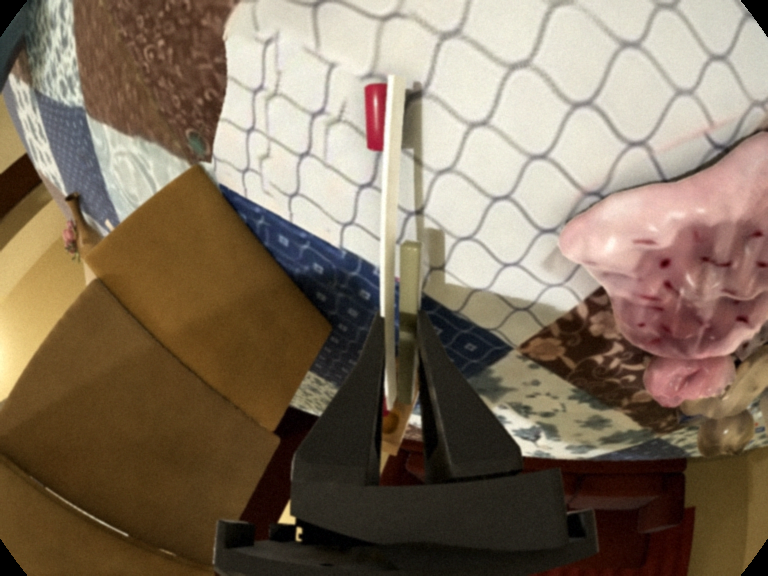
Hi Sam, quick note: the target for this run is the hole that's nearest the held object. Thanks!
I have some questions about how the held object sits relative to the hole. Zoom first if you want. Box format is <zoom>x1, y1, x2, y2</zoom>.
<zoom>330, 360, 430, 460</zoom>
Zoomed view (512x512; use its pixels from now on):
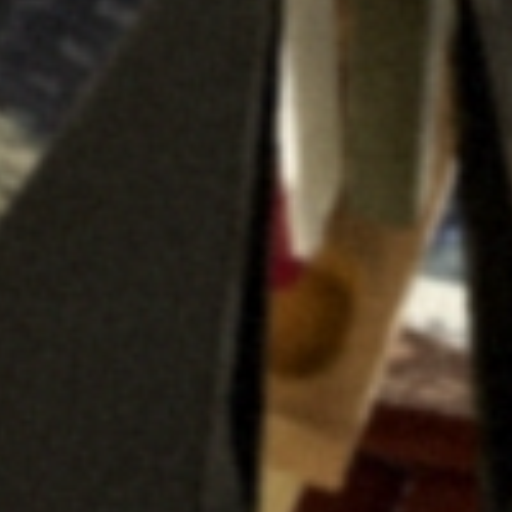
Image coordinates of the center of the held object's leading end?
(269, 248)
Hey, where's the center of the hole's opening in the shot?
(290, 307)
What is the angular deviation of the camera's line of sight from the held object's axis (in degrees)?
34
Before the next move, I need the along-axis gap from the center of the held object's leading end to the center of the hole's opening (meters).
0.0243
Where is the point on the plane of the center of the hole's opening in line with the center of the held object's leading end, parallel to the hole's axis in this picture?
(269, 309)
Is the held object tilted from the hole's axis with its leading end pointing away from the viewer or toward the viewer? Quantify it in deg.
Hard to tell from this view: probably between 30° toward and 8° away. A closer look or another angle would help.
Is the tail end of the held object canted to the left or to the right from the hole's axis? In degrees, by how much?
Unclear from this view: somewhere between 13° left and 25° right. A closer look or another angle would help.
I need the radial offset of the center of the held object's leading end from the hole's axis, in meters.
0.0028
